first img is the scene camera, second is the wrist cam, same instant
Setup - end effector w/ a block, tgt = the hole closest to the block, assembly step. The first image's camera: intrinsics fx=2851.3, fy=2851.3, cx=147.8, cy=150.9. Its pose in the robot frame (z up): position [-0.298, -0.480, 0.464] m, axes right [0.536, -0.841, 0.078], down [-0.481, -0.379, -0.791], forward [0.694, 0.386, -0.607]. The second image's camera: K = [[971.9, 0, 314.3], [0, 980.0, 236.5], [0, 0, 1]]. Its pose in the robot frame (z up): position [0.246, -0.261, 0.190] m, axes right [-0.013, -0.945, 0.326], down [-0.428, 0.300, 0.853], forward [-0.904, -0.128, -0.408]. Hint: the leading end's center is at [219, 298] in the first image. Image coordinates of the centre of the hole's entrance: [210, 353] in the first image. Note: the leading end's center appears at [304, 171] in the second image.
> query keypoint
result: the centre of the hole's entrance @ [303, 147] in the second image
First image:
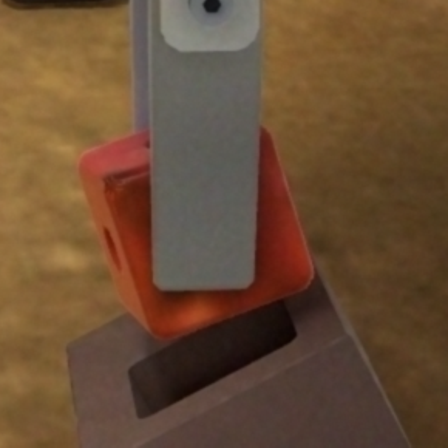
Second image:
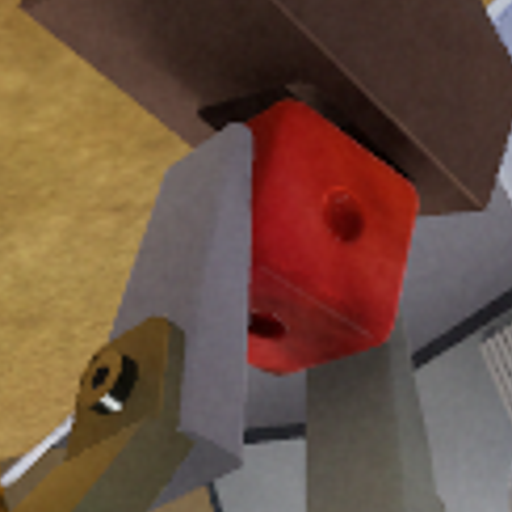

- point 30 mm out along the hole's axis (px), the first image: [139, 223]
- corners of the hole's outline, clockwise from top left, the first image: [126, 367], [278, 288], [299, 338], [138, 422]
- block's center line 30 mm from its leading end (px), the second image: [265, 306]
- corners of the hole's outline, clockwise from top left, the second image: [191, 110], [308, 79], [419, 186], [300, 202]
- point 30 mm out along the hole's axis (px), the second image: [250, 279]
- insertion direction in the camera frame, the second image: [0.33, -0.85, 0.40]
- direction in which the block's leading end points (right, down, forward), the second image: [0.22, -0.82, 0.53]
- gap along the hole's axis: 8 mm
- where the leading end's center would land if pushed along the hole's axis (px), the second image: [318, 135]
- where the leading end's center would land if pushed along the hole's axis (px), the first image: [238, 334]
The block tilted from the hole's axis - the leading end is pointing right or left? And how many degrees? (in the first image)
left, 10°
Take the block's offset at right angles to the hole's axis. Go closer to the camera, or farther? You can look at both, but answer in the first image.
Closer.
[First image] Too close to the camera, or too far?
Too far.
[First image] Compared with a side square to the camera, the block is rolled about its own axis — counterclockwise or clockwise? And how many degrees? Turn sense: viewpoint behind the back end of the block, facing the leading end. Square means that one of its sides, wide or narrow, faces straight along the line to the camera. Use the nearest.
counterclockwise, 9°
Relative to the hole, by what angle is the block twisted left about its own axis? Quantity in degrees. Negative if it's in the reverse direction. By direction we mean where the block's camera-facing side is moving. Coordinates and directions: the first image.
-9
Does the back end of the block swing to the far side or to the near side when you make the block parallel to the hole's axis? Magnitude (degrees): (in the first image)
0°
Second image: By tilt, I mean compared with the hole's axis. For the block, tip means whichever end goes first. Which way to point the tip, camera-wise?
Toward the camera.
